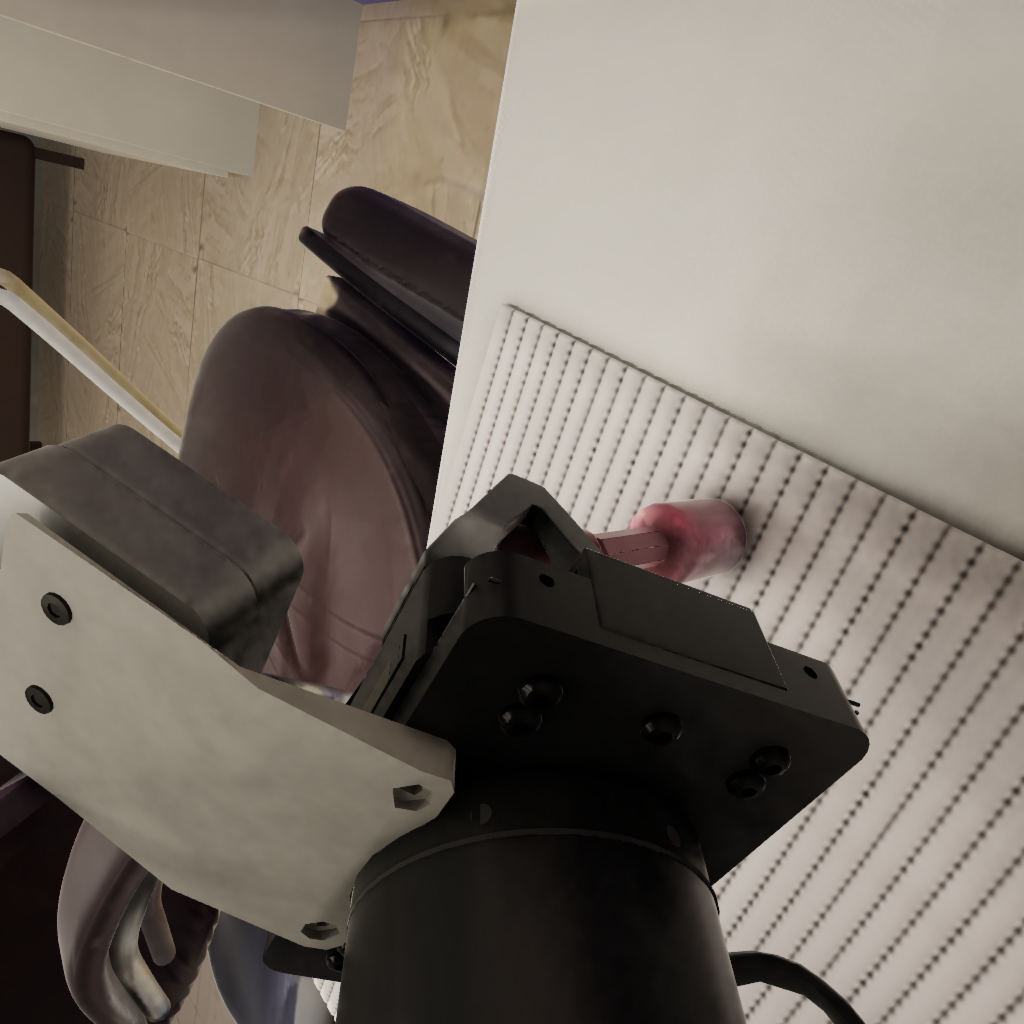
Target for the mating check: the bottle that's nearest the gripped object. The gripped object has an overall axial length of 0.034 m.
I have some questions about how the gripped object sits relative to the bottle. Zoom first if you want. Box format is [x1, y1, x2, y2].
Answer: [490, 470, 640, 620]
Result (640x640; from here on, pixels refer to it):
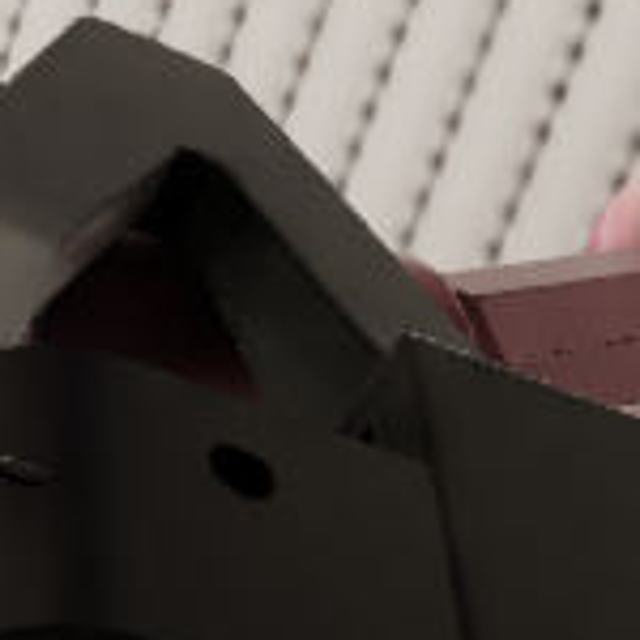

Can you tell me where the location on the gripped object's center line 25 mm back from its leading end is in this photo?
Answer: (83, 342)

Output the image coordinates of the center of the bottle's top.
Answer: (432, 370)

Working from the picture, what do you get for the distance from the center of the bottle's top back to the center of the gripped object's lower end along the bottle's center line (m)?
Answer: 0.003 m

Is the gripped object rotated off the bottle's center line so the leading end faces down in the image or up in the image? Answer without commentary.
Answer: Down

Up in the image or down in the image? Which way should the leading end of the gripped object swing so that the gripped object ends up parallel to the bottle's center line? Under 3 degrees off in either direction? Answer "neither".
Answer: Up

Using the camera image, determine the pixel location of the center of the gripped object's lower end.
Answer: (401, 376)

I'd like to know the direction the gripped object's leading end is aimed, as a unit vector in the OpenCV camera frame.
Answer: [0.83, 0.12, 0.55]

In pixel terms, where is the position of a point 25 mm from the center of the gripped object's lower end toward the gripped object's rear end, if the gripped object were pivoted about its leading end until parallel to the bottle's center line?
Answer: (135, 422)

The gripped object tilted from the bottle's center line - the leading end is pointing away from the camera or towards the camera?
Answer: Towards

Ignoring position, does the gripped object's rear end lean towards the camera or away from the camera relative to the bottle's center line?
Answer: Away
